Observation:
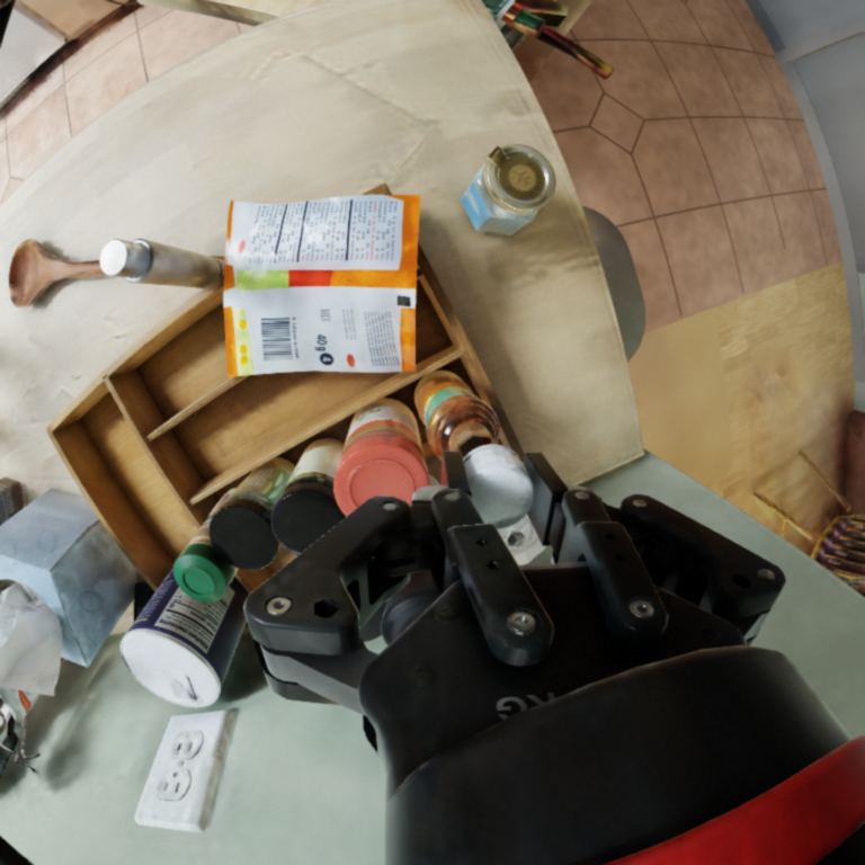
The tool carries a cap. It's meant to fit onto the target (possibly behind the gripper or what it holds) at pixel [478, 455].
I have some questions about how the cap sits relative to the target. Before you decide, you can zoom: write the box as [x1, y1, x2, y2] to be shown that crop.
[410, 360, 570, 520]
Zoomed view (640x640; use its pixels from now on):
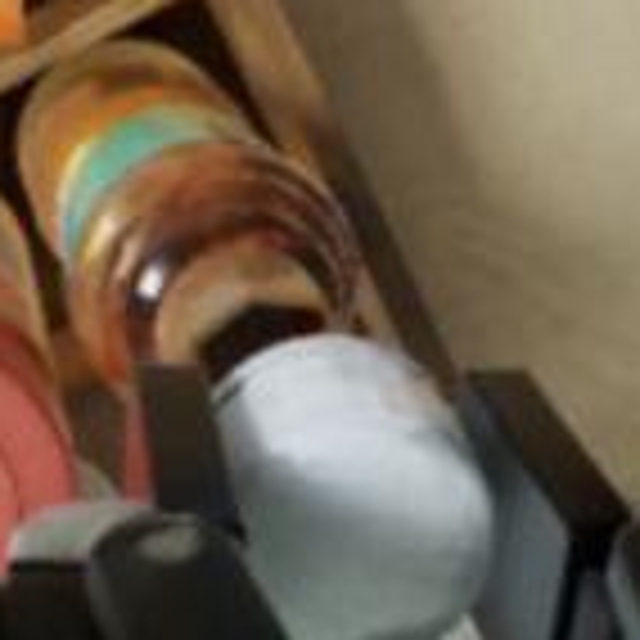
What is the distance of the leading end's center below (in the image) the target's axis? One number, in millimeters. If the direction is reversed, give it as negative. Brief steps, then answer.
Leading end at (321, 469), target at (273, 381)
Gap along the axis ≈ 35.4 mm
Pushed straight on, it lands at (255, 361)
Its miss has a component of 21.1 px toward the top of the picture
Scale that way ≈ 7.67 px/mm
Offset = 21.1 / 7.67 = 2.8 mm
Answer: -2.8
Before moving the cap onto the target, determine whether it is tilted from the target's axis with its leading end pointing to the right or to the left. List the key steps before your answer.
Leading end at (321, 469)
20 mm back along its center line: (357, 552)
If it were straight, that would be at (370, 550)
The difference has a component of 13.5 px to the left
At about 10.4 px/mm, that's 13.5 / 10.4 = 1.3 mm
Its rear end leans asin(1.3 / 20) = 4° that way, so its leading end points to the right
Answer: Right
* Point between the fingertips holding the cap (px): (324, 454)
